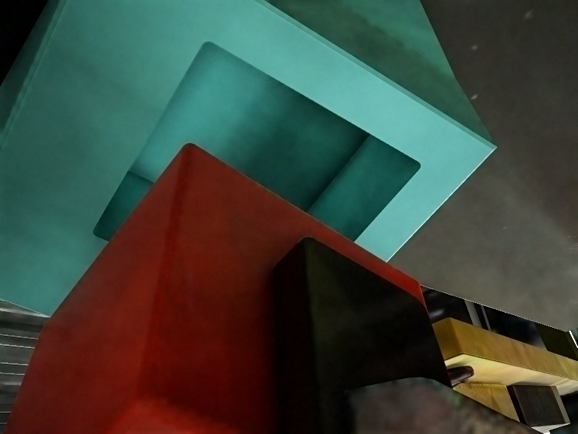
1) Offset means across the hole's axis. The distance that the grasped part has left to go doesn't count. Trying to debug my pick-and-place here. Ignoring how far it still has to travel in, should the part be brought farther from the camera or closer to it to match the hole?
Closer

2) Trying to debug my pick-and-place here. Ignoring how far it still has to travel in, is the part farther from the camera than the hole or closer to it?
Farther

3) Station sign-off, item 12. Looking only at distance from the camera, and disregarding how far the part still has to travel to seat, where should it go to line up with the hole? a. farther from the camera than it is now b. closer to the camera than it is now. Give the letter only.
b

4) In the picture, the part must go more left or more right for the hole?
More right

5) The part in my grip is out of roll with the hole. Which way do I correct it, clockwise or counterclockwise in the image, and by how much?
Counterclockwise, by 5°.

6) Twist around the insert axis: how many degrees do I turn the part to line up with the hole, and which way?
5°, counterclockwise

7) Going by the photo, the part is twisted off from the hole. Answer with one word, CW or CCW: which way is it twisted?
CW
